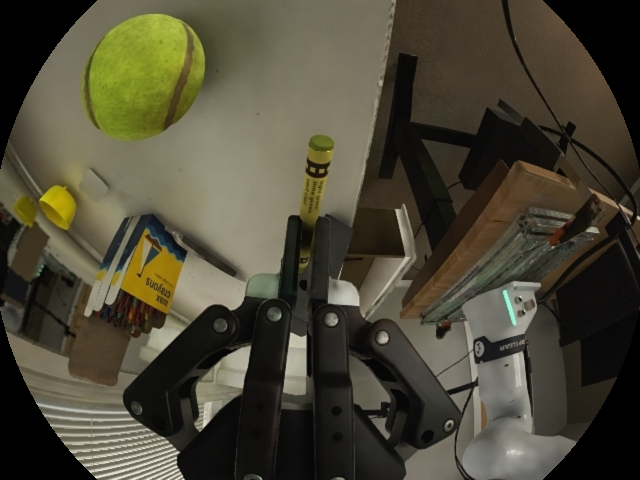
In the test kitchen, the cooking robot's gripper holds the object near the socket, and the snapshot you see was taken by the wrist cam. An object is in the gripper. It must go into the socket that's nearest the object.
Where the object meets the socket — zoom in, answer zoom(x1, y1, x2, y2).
zoom(250, 210, 350, 310)
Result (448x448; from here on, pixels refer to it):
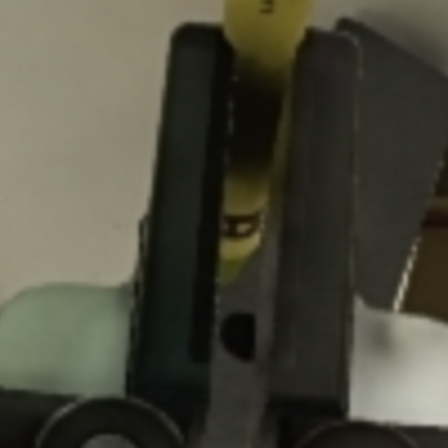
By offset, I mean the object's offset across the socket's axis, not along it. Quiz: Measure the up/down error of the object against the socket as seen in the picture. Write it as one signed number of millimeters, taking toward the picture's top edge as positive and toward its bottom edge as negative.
+4.9 mm
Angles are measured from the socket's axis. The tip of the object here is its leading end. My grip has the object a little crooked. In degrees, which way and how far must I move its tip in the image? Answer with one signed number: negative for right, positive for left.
16°
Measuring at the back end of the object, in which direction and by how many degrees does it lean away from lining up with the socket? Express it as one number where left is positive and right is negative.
+16°
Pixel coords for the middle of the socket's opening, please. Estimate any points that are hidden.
[244, 336]
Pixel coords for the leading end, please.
[223, 276]
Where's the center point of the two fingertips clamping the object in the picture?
[259, 76]
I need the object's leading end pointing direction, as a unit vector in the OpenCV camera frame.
[-0.14, 0.55, 0.82]
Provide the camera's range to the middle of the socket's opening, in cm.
14.9 cm
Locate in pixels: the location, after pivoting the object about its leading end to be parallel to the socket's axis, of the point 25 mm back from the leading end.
[295, 194]
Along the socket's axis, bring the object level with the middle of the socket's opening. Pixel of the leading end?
[203, 298]
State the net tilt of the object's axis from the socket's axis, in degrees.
16
